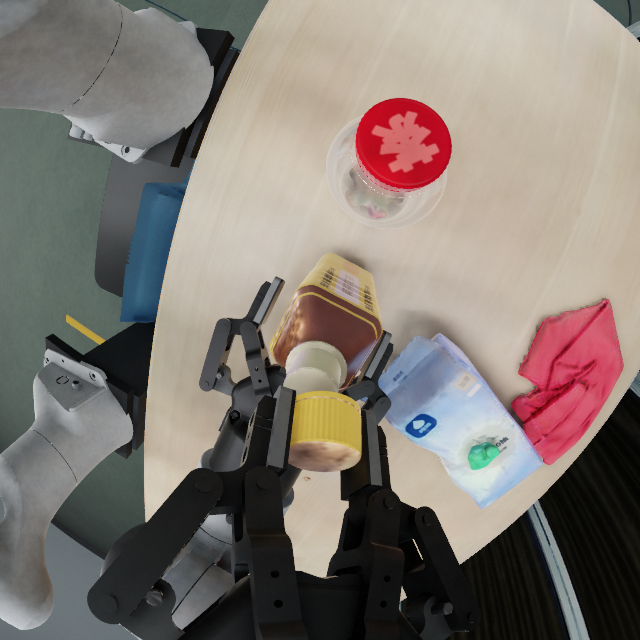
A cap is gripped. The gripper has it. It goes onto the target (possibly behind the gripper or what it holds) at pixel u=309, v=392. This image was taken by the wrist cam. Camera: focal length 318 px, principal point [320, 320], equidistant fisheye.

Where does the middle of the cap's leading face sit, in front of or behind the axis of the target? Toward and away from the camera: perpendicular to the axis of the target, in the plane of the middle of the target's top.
Behind
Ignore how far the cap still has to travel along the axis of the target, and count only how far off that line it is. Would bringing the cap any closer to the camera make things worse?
No
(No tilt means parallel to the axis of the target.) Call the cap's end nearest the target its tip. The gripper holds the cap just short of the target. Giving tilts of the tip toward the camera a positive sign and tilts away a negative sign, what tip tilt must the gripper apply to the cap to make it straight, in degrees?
-21°
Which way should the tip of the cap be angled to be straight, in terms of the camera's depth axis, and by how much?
Away from the camera, 21°
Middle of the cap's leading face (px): [323, 411]
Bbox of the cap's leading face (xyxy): [286, 390, 360, 429]
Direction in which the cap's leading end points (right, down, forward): [0.05, -0.66, 0.75]
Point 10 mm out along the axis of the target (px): [306, 404]
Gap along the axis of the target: 0.0100 m
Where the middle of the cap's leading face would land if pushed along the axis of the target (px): [325, 399]
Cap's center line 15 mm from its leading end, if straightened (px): [319, 434]
